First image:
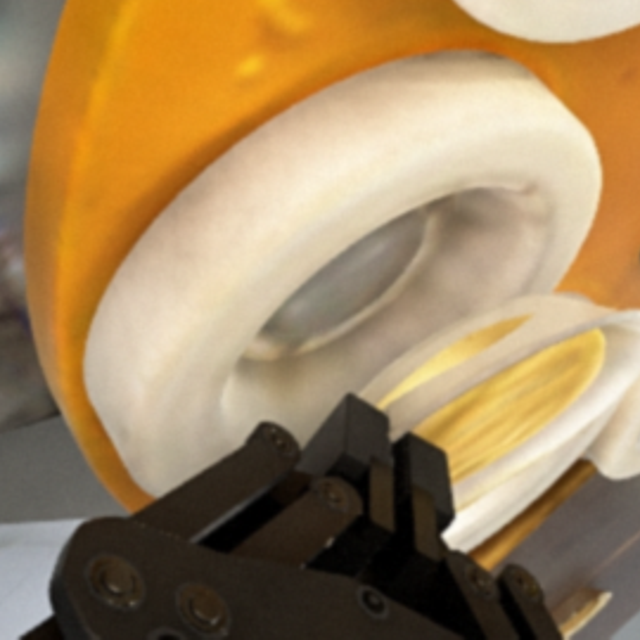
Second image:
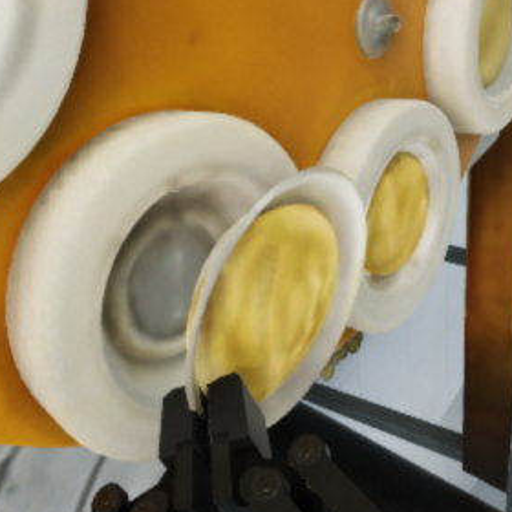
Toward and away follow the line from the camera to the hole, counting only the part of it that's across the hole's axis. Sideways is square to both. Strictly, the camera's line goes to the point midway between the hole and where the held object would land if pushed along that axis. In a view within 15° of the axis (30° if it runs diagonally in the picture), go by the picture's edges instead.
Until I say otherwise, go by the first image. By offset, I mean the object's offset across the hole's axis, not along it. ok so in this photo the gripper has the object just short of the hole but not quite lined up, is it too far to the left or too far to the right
too far to the right

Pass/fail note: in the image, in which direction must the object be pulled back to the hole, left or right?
Left

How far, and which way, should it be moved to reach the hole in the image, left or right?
4 mm left

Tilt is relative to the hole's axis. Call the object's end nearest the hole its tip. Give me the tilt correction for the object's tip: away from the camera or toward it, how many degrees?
Away from the camera, 3°

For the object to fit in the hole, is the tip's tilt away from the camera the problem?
No

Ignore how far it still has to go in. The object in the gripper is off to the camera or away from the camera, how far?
Away from the camera, 5 mm.

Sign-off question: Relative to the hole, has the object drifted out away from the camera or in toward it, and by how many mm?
Out away from the camera, 5 mm

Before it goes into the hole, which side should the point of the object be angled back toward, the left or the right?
It should be angled back toward the left.

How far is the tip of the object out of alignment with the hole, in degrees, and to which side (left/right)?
6 degrees, right
